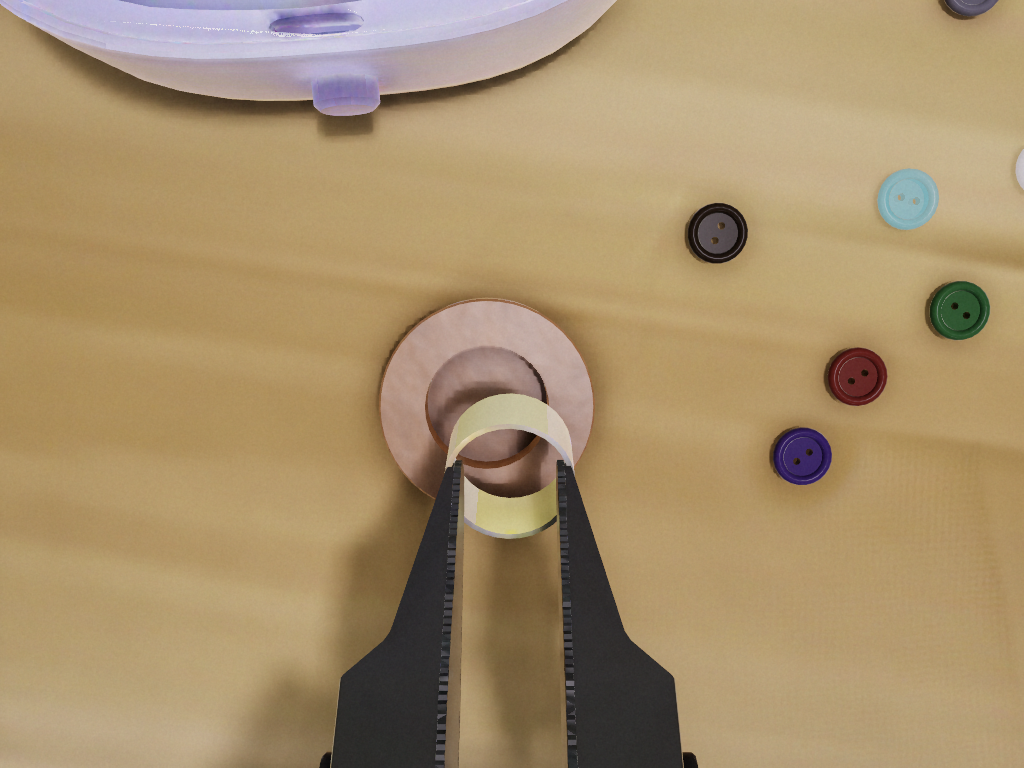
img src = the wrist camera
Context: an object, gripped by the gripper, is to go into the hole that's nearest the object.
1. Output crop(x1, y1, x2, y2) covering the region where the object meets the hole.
crop(380, 300, 650, 570)
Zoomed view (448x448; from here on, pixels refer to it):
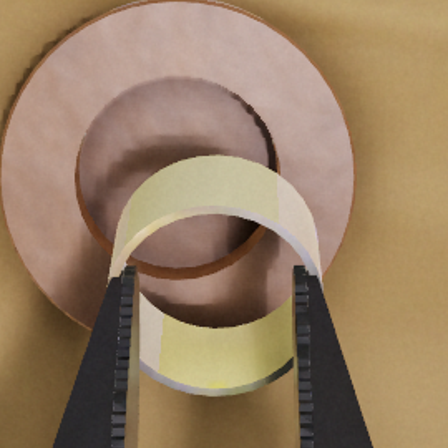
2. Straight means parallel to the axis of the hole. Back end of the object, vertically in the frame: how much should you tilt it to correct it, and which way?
17°, up
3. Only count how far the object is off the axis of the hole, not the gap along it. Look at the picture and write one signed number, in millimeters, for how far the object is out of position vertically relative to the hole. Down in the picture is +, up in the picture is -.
+4.3 mm
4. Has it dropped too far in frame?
Yes
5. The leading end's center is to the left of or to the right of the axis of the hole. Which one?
Right
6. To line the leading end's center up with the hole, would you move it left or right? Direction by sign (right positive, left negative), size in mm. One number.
-3.8
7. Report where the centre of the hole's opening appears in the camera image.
(177, 178)
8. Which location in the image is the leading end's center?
(216, 247)
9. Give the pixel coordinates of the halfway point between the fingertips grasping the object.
(215, 263)
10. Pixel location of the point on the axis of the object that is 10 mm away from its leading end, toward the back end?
(214, 298)
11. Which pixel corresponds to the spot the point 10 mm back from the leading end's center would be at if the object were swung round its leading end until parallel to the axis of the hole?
(218, 268)
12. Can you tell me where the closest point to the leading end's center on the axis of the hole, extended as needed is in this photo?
(176, 203)
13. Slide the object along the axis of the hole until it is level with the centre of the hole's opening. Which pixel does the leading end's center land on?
(213, 218)
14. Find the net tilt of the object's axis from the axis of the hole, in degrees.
17
